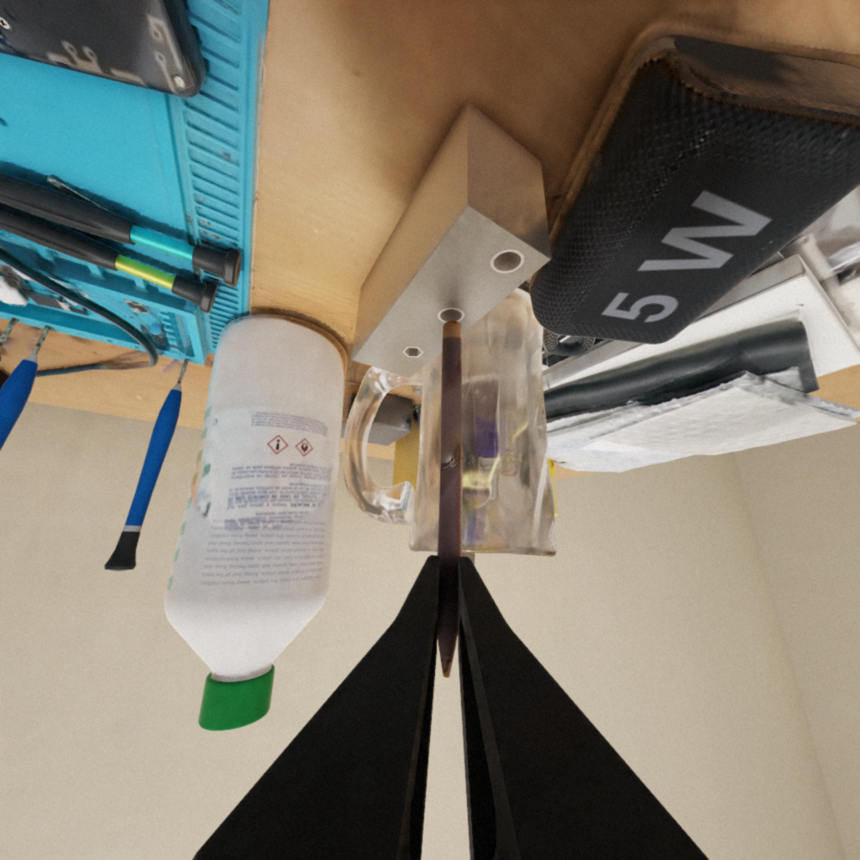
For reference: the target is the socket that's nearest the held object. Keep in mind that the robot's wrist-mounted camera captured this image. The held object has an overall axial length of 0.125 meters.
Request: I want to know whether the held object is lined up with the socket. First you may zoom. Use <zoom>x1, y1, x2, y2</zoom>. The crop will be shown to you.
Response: <zoom>380, 270, 490, 380</zoom>
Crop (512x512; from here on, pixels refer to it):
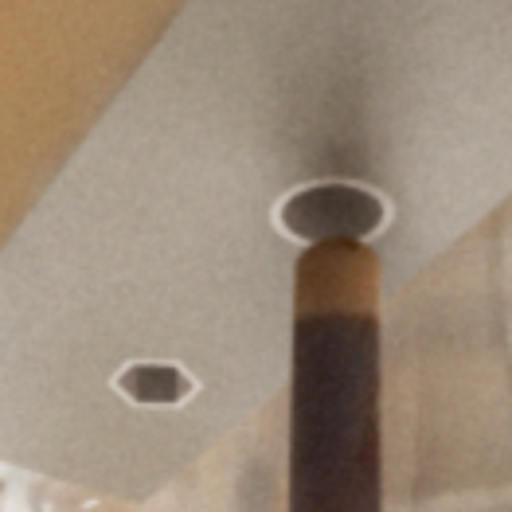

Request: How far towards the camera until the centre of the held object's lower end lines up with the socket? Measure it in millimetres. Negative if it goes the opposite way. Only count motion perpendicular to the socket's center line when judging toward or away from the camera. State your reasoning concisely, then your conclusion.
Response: Leading end at (337, 255), socket at (332, 214)
Gap along the axis ≈ 1.2 mm
Pushed straight in, it lands at (337, 245)
Its miss has a component of 30.6 px farther from the camera
Scale that way ≈ 7.17 px/mm
Offset = 30.6 / 7.17 = 4.3 mm
=> 4.3

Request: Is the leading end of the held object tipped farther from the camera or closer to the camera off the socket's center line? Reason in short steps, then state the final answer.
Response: Leading end at (337, 255)
20 mm back along its center line: (335, 441)
If it were straight, that would be at (334, 447)
The difference has a component of 6.5 px closer to the camera
At about 5.98 px/mm, that's 6.5 / 5.98 = 1.1 mm
Its back end leans asin(1.1 / 20) = 3° that way, so its leading end points farther from the camera
=> farther

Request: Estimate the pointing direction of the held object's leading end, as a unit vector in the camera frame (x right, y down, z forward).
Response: [0.04, -0.92, 0.39]

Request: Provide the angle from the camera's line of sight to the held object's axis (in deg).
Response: 50°

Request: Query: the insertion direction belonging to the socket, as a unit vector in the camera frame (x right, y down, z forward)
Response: [0.04, -0.94, 0.33]
